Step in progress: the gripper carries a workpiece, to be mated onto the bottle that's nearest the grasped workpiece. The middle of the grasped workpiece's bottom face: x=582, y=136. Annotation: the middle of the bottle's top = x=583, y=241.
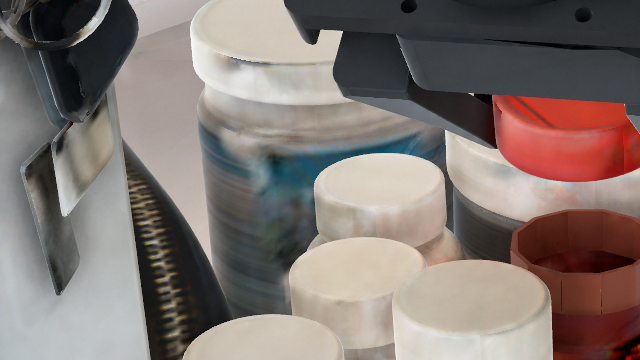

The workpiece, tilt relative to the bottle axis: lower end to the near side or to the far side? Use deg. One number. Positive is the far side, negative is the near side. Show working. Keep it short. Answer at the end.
Lower end at x=582, y=136
10 mm back along its center line: x=580, y=105
If it were straight, that would be at x=581, y=103
The difference has a component of 2.0 px to the near side
At about 1.47 px/mm, that's 2.0 / 1.47 = 1.4 mm
Its top leans asin(1.4 / 10) = 8° that way, so its lower end points to the far side
Answer: 8

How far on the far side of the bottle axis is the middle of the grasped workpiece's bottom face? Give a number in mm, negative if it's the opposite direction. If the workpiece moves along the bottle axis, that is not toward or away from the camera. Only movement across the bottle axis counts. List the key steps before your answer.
Lower end at x=582, y=136, bottle at x=583, y=241
Gap along the axis ≈ 32.2 mm
Pushed straight on, it lands at x=584, y=242
Its miss has a component of 1.0 px to the near side
Scale that way ≈ 1.65 px/mm
Offset = 1.0 / 1.65 = 0.6 mm
Answer: -0.6

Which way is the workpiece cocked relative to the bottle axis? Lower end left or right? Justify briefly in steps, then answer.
Lower end at x=582, y=136
10 mm back along its center line: x=580, y=105
If it were straight, that would be at x=581, y=103
The difference has a component of 1.2 px left
At about 3.74 px/mm, that's 1.2 / 3.74 = 0.3 mm
Its top leans asin(0.3 / 10) = 2° that way, so its lower end points right
Answer: right
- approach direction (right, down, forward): [0.08, 0.90, 0.43]
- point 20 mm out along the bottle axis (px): x=582, y=176
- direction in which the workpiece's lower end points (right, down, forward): [0.12, 0.84, 0.54]
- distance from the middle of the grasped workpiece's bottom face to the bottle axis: 0.6 mm
